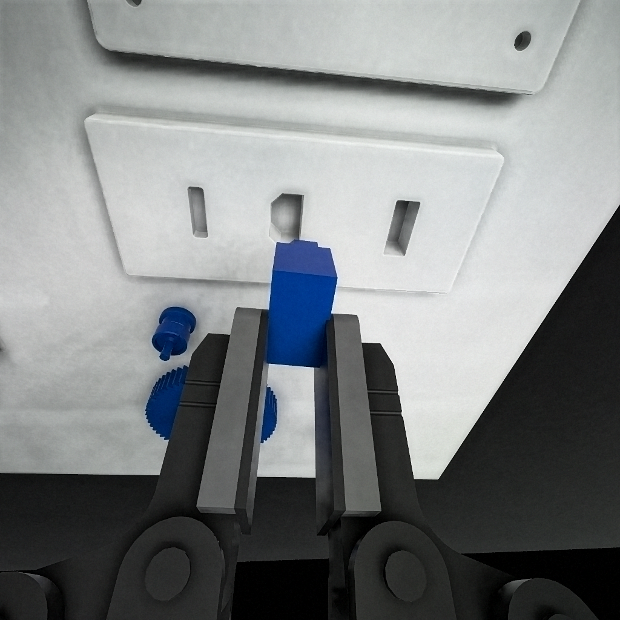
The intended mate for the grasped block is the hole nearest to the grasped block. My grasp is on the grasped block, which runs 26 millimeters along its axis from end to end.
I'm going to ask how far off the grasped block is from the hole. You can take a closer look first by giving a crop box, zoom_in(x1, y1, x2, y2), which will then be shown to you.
zoom_in(120, 170, 390, 440)
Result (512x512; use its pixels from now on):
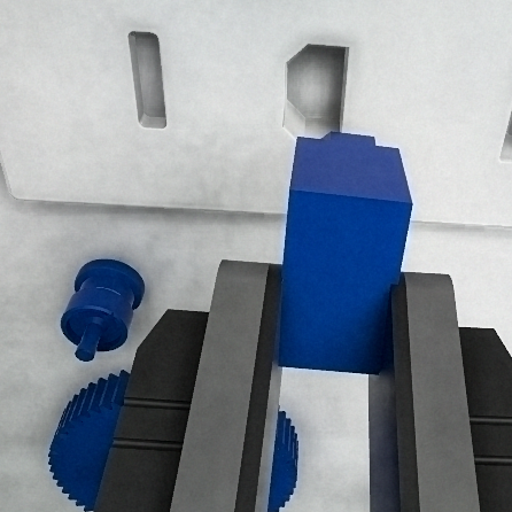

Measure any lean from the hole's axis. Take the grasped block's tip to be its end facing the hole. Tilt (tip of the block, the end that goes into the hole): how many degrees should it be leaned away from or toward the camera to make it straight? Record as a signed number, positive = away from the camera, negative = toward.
-11°
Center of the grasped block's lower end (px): [337, 191]
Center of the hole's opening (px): [314, 99]
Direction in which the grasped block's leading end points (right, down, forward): [-0.03, -0.48, 0.88]
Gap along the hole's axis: 27.5 mm
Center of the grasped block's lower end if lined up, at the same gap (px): [310, 191]
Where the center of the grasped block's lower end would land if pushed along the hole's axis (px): [336, 100]
